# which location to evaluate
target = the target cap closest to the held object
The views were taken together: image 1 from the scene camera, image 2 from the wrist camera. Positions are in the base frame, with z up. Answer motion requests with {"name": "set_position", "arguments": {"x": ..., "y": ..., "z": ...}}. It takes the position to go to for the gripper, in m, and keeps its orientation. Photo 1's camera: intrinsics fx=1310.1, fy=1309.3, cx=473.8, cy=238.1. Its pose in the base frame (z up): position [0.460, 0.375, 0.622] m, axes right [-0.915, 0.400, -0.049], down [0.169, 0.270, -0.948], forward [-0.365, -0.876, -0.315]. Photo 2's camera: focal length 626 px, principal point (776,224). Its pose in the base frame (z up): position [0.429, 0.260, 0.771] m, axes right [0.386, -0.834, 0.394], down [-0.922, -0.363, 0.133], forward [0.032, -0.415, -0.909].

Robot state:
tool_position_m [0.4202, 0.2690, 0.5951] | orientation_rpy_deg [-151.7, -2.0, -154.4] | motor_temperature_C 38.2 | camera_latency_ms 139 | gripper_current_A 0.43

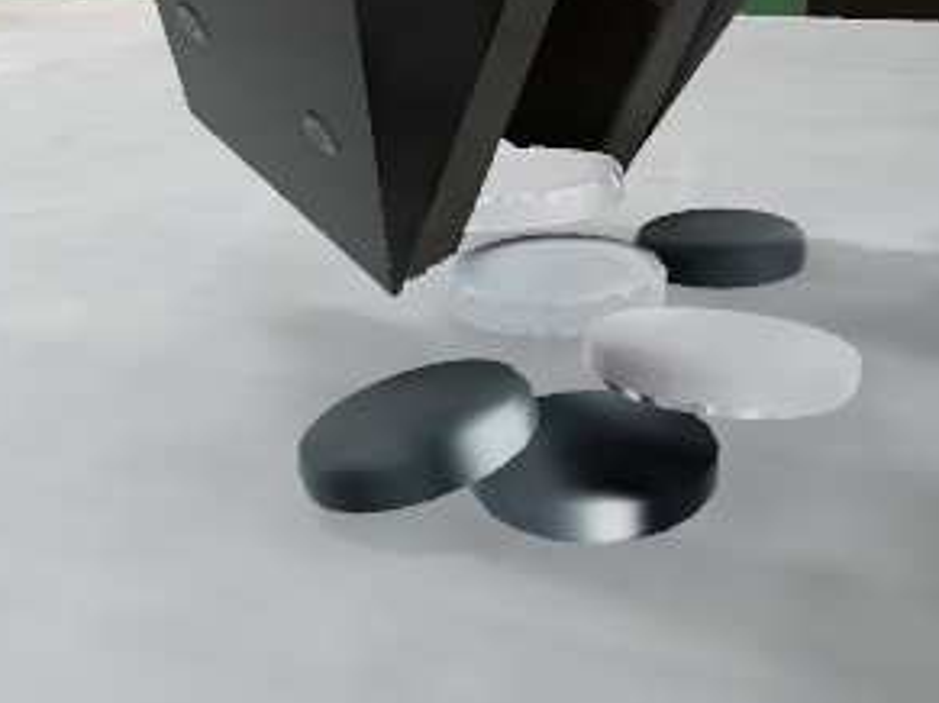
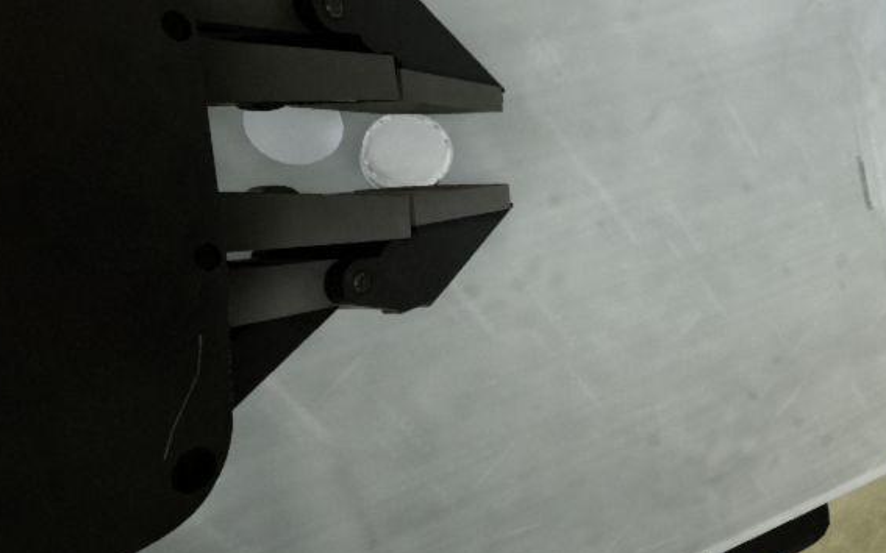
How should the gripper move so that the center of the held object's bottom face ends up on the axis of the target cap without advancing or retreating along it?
{"name": "set_position", "arguments": {"x": 0.4168, "y": 0.2700, "z": 0.5951}}
